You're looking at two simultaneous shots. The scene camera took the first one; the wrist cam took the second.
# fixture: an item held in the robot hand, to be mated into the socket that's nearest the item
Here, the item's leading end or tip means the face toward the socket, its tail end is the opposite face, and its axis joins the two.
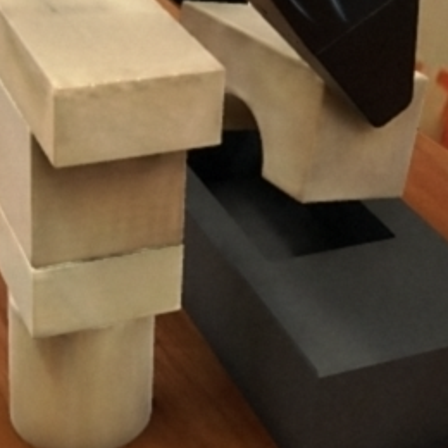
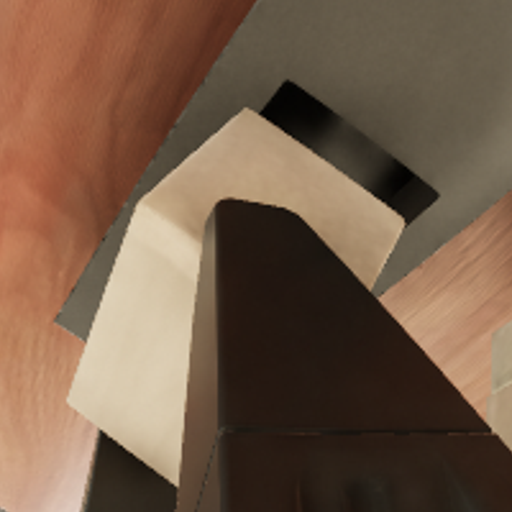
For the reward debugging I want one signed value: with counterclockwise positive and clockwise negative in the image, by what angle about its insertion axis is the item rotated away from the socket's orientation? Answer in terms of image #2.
7.9°
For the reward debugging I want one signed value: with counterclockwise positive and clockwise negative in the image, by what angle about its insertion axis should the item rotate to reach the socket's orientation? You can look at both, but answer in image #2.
-7.9°
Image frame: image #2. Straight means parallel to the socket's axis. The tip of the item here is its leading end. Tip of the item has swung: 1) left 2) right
2
